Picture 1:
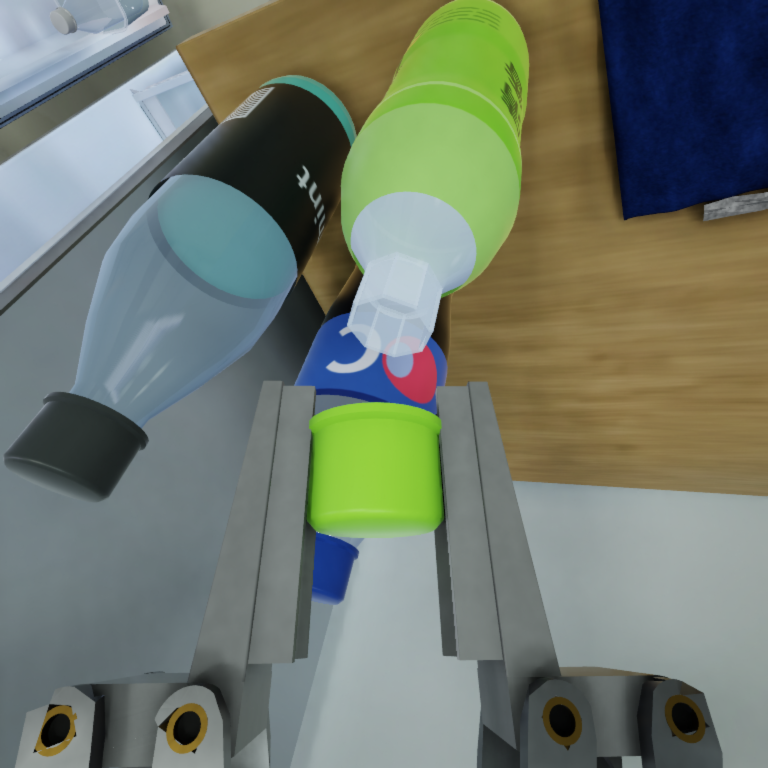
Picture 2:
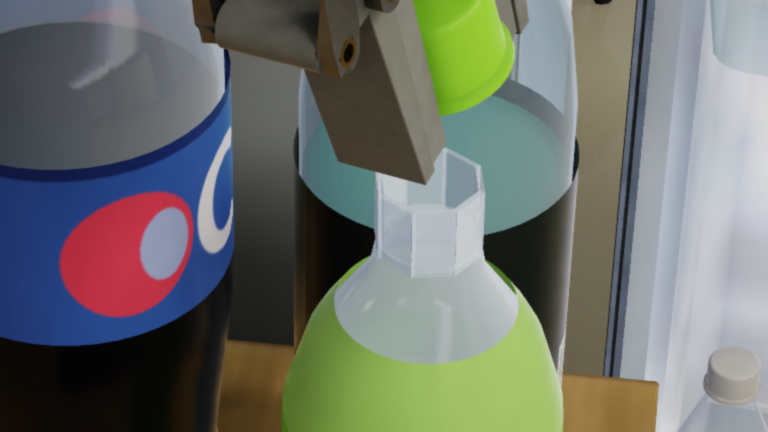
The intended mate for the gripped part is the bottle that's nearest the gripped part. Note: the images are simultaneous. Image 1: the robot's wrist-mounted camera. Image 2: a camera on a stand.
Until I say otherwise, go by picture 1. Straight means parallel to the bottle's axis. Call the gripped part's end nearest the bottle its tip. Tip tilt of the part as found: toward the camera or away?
As found, the tip is tilted 7° toward the camera.
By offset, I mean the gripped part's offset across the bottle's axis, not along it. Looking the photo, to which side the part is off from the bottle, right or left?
Right
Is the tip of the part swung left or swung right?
It's swung left.
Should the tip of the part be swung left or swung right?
It should be swung right.
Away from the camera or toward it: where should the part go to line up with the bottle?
Away from it
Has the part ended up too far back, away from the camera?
No
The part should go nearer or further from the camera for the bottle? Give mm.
Further, 5 mm.
